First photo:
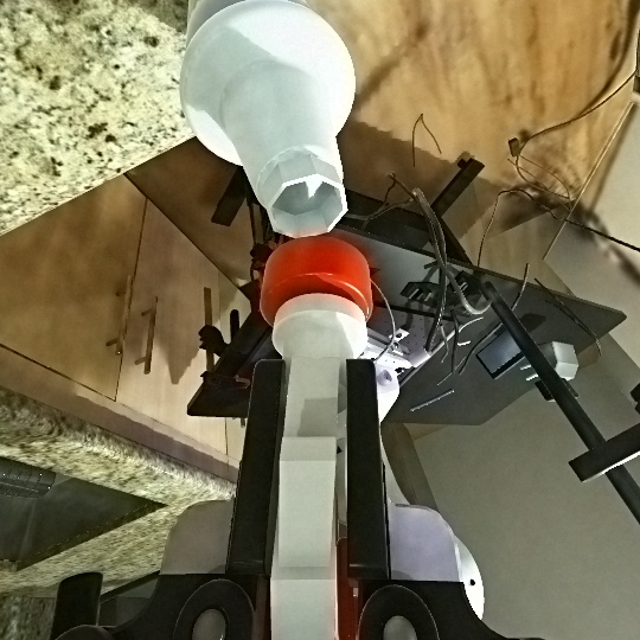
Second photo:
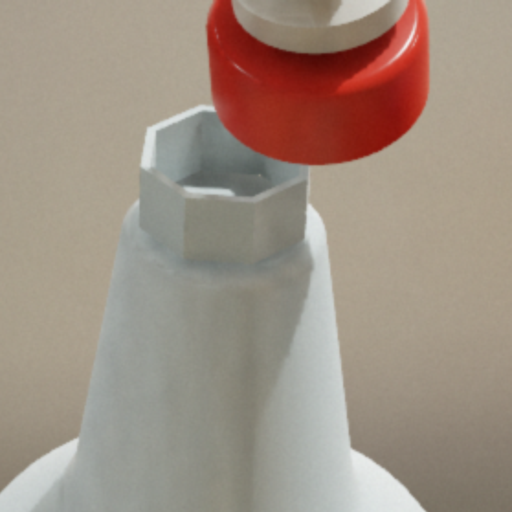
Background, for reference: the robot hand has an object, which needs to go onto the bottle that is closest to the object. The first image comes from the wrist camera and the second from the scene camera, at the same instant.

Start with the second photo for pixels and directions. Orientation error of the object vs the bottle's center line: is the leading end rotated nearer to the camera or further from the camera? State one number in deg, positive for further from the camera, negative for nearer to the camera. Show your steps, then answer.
If it were straight, the object would be seen about 57° from end-on
It's seen about 44° from end-on
Its rear end leans 57 - 44 = 13° nearer to the camera, so its leading end points further from the camera
So: 13
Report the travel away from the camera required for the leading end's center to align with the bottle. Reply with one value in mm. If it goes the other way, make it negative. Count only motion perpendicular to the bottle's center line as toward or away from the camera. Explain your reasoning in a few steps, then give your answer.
The second photo: leading end at (320, 84), bottle at (226, 153)
The first photo: leading end at (317, 274), bottle at (307, 208)
Let g be the gap along the axis, d the offset away from the second photo's camera, and s the offset to the right in the second photo
s ≈ 13.7 mm
In the second photo it looks 10.9 mm out along the axis: 0.83 g + 0.56 d - 0.01 s = 10.9
In the first photo it looks -3.6 mm across the axis (right is positive): 1.0 d - 0.01 s = -3.6
Solving: g = 15.6 mm, d = -3.5 mm
So: 3.5
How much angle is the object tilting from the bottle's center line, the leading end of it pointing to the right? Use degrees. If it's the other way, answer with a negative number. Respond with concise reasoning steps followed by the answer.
Leading end at (320, 84)
10 mm back along its center line: (317, 37)
If it were straight, that would be at (323, 28)
The difference has a component of 5.3 px to the left
At about 6.72 px/mm, that's 5.3 / 6.72 = 0.8 mm
Its rear end leans asin(0.8 / 10) = 5° that way, so its leading end points to the right
So: 5
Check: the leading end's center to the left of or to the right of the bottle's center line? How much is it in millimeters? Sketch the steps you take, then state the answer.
Leading end at (320, 84), bottle at (226, 153)
Gap along the axis ≈ 15.6 mm
Pushed straight on, it lands at (315, 170)
Its miss has a component of 89.3 px to the right
Scale that way ≈ 6.52 px/mm
Offset = 89.3 / 6.52 = 13.7 mm
So: 13.7 mm right
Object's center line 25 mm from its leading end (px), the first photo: (315, 344)
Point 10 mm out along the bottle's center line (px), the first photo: (314, 229)
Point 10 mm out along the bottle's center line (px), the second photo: (229, 98)
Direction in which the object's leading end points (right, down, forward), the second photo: [0.04, 0.64, 0.76]
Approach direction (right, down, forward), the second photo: [-0.04, 0.80, 0.59]
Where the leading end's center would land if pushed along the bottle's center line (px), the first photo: (307, 240)
